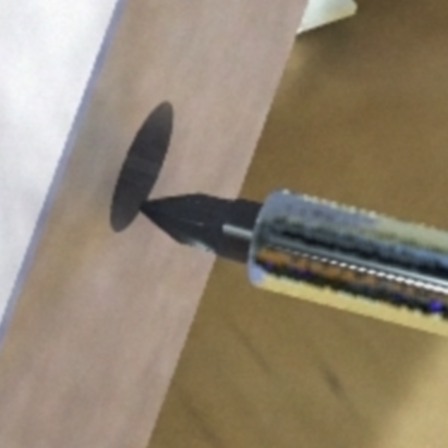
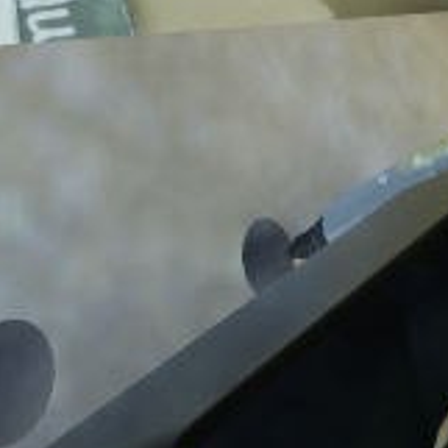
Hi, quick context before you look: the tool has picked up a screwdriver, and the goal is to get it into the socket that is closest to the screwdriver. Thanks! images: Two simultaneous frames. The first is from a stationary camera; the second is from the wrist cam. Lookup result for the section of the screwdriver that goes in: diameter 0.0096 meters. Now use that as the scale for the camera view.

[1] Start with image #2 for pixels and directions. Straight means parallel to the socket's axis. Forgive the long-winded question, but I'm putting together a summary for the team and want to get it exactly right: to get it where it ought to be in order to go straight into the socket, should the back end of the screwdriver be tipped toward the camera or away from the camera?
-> Away

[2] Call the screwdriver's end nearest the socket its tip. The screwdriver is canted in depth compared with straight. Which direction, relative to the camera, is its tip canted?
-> Away from the camera

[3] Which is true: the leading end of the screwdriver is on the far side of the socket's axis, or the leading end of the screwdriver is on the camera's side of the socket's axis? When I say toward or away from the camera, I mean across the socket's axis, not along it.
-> far side

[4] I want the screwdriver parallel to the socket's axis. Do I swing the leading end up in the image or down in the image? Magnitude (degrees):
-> 1° down

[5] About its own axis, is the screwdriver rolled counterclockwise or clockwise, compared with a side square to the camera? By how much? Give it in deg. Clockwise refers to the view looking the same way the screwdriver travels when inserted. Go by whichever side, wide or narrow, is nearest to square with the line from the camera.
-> 7° counterclockwise
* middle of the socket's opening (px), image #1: (142,166)
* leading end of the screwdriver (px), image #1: (141,205)
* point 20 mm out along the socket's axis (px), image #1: (329,242)
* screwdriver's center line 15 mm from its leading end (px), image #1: (286,242)
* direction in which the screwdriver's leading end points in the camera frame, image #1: [-0.94, -0.20, 0.28]
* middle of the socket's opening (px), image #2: (268,258)
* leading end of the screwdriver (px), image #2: (288,253)
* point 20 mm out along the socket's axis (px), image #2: (362,205)
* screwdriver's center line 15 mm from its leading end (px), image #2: (350,219)
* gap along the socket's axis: 1.4 mm
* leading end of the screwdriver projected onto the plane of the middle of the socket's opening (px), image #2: (281,256)
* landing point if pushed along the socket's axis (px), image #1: (128,200)

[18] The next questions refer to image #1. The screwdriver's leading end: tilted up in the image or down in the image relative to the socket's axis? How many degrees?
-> 8° down

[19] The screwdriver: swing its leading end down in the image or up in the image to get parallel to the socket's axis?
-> up
